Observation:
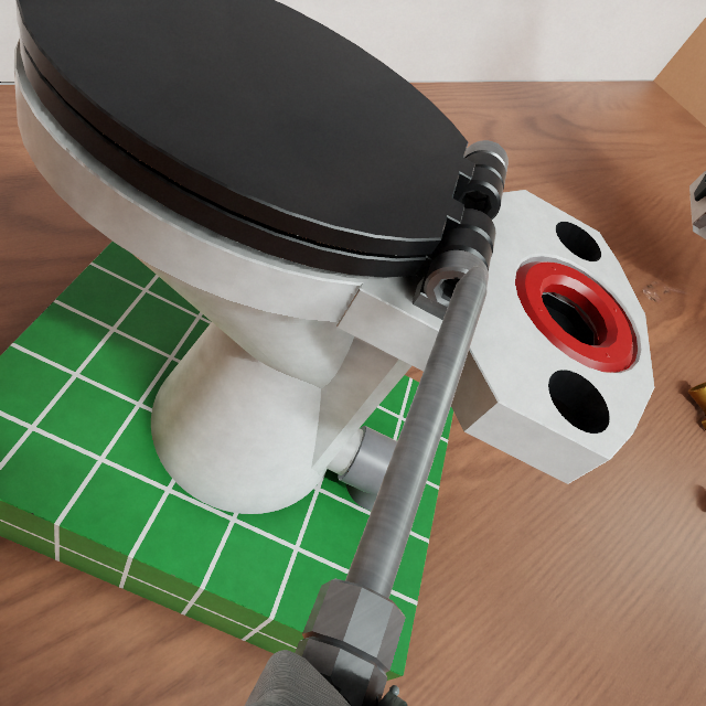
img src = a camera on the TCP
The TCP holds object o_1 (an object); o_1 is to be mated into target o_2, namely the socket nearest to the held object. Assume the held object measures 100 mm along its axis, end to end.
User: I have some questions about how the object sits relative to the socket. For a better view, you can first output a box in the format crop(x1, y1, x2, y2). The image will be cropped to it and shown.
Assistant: crop(350, 100, 650, 400)
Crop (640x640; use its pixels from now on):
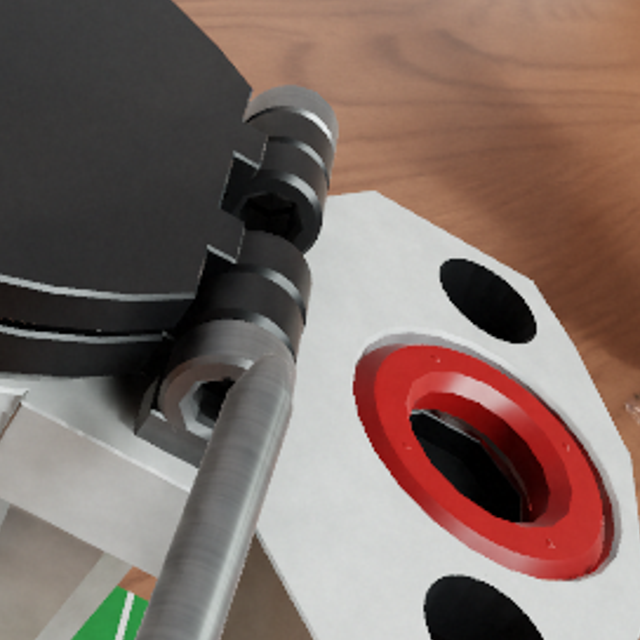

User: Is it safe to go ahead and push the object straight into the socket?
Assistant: Not yet. Tilt the object's back end 5 deg right and 5 deg closer to the camera, pivoting on its leading end. Move the object 4 mm left and 9 mm farther from the camera. Then slide it straight in.

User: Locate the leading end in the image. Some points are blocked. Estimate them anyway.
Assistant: (274, 361)

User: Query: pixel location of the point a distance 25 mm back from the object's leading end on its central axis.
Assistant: (203, 564)

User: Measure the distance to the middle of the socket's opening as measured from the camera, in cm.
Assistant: 15.0 cm

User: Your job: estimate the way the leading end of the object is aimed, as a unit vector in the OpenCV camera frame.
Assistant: [0.35, -0.73, 0.58]

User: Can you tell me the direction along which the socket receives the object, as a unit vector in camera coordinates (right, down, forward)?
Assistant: [0.27, -0.70, 0.66]

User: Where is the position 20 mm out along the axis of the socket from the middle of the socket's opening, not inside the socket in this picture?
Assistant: (242, 320)

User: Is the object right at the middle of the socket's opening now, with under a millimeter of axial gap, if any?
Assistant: no

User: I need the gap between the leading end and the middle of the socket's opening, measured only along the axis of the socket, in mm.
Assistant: 38 mm

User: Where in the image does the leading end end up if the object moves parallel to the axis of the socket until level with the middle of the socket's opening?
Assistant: (315, 156)

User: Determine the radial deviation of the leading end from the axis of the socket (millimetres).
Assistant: 10 mm
